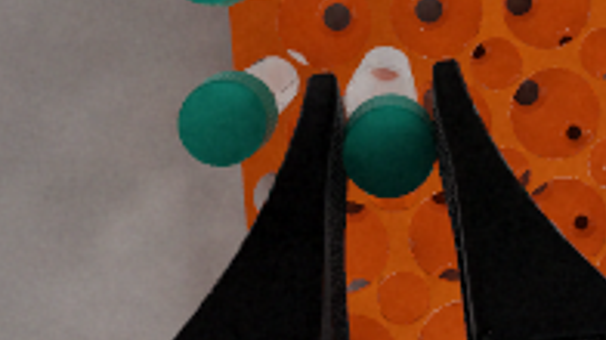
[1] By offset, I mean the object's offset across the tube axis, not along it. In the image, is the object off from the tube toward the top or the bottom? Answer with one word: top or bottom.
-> bottom
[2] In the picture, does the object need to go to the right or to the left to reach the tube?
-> It needs to go to the left.
